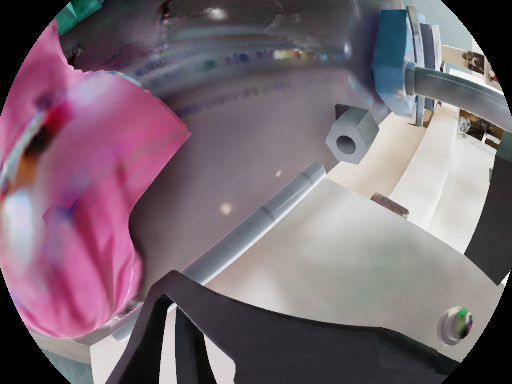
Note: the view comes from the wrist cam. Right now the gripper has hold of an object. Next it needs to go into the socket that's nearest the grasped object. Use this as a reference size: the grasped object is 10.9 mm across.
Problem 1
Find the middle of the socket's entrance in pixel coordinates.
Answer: (345, 145)
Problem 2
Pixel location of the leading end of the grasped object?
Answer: (318, 169)
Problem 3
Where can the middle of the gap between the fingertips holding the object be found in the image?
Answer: (177, 286)
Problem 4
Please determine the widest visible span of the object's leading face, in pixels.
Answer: 19 px
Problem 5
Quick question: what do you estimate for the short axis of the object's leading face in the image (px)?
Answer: 12 px
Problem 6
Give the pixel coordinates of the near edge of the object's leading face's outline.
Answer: (322, 164)
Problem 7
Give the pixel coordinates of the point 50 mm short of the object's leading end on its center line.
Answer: (252, 229)
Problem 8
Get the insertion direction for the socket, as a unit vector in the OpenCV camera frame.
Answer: [0.68, -0.63, 0.38]
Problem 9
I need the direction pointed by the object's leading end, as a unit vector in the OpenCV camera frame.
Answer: [0.73, -0.58, 0.35]
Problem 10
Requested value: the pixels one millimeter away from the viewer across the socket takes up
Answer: 1.2
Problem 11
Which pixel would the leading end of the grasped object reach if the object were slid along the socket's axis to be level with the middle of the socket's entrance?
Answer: (339, 144)
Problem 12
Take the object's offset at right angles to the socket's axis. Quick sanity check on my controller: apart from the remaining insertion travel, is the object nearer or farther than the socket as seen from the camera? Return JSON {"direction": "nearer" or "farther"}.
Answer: {"direction": "farther"}
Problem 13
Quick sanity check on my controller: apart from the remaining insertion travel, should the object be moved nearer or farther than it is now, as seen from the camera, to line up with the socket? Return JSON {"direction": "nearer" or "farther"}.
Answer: {"direction": "nearer"}
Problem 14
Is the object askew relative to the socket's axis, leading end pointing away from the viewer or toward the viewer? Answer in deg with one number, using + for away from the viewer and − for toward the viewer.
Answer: -1
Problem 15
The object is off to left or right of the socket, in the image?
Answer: Left
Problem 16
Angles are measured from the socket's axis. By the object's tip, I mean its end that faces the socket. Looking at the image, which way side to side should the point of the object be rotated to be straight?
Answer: Left
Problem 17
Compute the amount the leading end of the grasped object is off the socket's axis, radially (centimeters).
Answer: 0.44 cm
